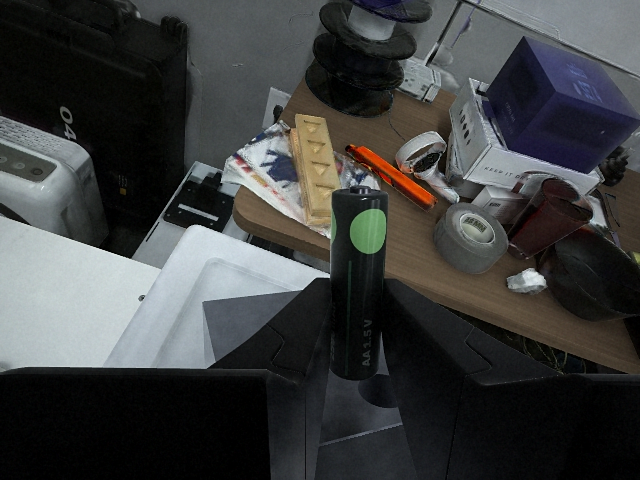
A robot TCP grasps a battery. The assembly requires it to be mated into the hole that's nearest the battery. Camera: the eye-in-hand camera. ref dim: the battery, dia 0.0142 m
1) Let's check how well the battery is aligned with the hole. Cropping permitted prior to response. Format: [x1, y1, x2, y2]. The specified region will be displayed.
[220, 150, 540, 470]
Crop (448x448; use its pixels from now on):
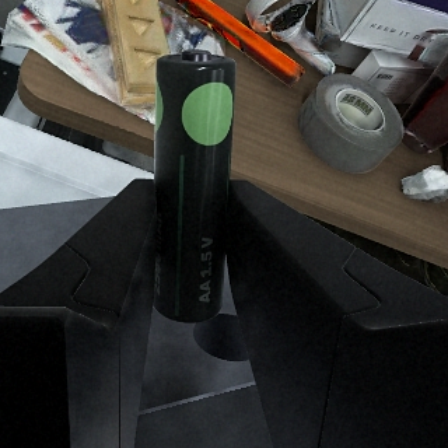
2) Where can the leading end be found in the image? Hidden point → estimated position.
[186, 304]
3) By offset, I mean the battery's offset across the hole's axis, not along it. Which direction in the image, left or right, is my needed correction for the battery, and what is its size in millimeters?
Right, 9 mm
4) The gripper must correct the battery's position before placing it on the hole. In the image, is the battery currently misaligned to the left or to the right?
To the left
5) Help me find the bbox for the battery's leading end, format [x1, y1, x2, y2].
[151, 285, 222, 325]
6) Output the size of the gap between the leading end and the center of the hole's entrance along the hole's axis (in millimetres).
8
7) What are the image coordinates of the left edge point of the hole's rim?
[193, 330]
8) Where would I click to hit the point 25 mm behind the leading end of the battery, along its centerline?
[191, 187]
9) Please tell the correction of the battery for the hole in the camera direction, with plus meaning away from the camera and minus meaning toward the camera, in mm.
+3 mm
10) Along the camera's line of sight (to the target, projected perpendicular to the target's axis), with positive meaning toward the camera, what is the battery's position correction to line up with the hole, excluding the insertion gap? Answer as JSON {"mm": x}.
{"mm": -3}
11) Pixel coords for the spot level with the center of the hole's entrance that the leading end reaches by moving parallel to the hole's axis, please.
[183, 339]
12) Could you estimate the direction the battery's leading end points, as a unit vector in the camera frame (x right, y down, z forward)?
[-0.01, 0.96, 0.26]
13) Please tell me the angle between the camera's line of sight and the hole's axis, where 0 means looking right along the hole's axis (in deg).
53
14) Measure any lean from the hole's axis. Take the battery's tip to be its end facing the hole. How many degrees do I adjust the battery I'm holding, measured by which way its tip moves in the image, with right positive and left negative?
-3°
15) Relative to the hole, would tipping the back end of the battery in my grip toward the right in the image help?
Yes
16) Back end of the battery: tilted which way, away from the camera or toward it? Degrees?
Away from the camera, 2°
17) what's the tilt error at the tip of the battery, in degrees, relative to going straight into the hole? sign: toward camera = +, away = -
+2°
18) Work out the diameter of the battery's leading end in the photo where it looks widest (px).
71
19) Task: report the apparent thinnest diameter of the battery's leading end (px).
40
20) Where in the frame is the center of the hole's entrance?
[229, 336]
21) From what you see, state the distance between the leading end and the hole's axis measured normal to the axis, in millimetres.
10
